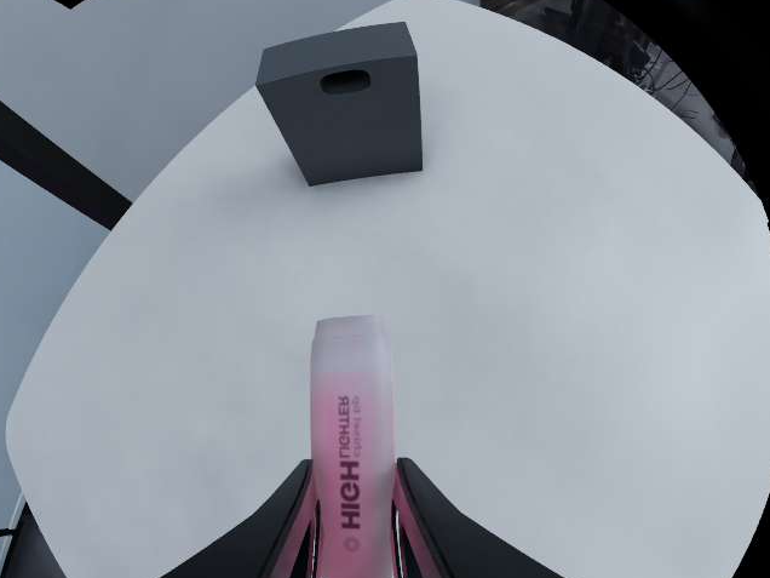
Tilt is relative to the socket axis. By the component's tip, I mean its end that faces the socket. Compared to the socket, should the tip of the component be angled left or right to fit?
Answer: Left.

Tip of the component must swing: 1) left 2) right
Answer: 1

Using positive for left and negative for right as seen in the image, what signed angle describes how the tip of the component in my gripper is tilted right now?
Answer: -2°

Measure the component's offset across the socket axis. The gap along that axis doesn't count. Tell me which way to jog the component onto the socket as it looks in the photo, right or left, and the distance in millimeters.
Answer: Right, 3 millimeters

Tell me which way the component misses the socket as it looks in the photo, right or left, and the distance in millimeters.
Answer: Left, 3 millimeters

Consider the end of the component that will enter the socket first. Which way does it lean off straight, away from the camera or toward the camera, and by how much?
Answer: Toward the camera, 2°

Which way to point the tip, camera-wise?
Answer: Away from the camera.

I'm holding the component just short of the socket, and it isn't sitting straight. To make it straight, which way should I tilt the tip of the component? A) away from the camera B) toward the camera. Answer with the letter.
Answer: A

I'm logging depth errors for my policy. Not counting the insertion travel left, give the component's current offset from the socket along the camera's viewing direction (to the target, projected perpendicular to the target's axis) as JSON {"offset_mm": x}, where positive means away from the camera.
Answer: {"offset_mm": -16}
